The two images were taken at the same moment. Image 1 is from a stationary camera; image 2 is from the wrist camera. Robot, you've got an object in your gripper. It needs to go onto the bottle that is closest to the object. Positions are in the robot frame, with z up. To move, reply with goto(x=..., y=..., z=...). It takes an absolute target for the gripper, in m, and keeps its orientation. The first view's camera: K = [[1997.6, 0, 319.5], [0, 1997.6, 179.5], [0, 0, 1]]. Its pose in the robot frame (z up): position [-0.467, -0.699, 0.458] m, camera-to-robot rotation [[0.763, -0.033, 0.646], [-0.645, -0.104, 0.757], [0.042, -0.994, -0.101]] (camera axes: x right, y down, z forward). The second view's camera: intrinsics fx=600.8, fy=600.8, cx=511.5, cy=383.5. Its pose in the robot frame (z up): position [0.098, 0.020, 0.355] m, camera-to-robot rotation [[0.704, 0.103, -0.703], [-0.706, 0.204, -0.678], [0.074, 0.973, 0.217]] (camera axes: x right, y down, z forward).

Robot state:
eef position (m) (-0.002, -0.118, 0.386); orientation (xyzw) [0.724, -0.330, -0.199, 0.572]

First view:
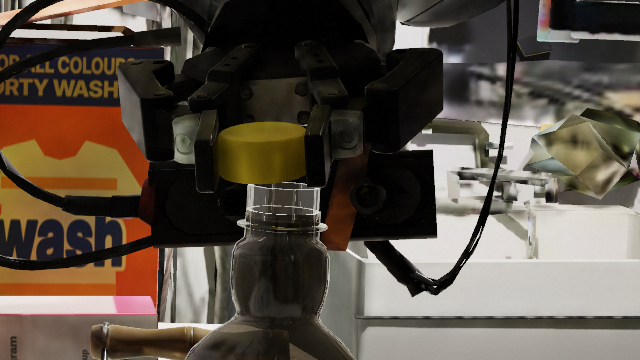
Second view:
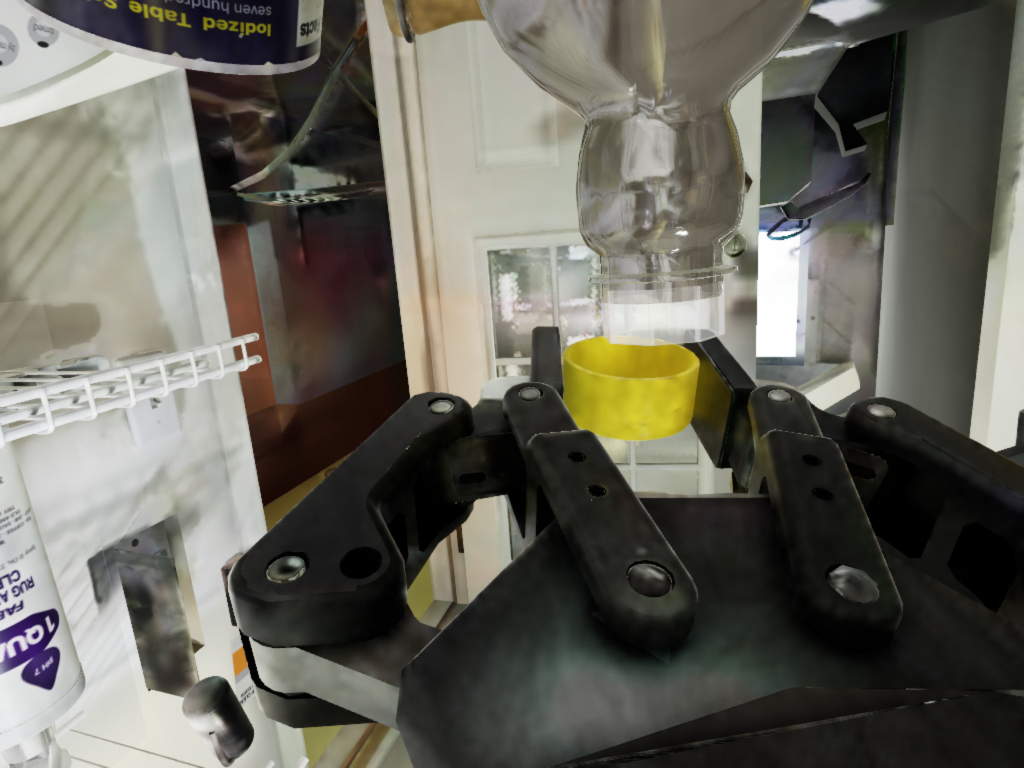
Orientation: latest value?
[0.724, -0.330, -0.199, 0.572]

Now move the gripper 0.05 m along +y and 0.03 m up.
goto(x=-0.002, y=-0.068, z=0.416)
